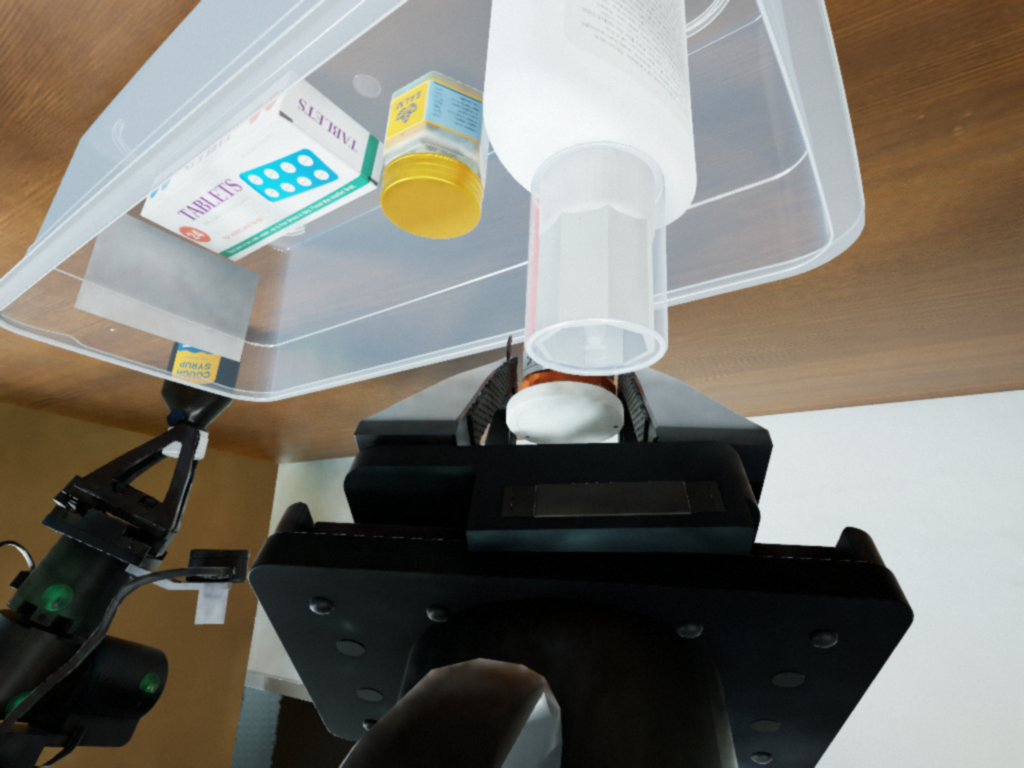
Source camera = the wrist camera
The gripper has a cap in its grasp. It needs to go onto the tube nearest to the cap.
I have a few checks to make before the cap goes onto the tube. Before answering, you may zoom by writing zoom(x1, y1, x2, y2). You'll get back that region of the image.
zoom(470, 300, 640, 470)
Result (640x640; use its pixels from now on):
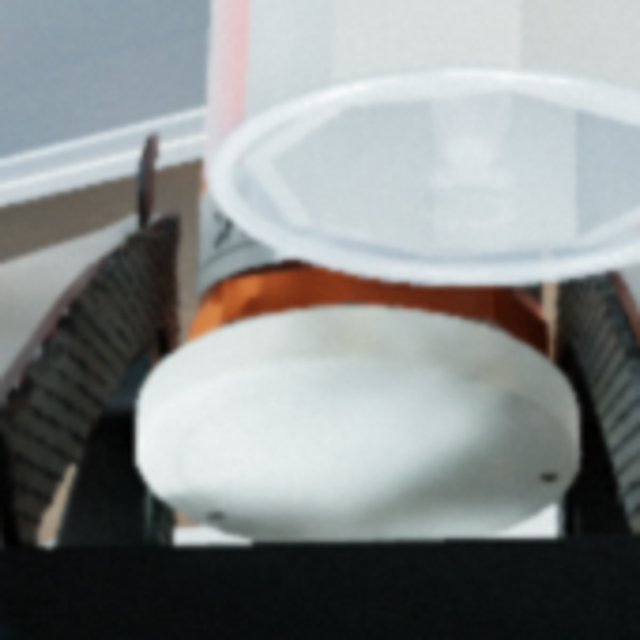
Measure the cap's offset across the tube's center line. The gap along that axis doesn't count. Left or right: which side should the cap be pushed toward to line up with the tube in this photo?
right
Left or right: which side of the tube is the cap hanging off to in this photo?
left
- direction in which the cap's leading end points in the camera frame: [0.05, -0.87, 0.49]
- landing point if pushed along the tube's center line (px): (357, 353)
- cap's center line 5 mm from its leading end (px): (355, 469)
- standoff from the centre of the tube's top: 5 mm
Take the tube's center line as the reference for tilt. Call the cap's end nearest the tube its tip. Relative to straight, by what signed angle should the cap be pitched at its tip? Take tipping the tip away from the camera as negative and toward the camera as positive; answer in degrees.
+10°
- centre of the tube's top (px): (365, 362)
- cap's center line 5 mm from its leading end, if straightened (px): (354, 473)
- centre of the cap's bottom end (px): (356, 411)
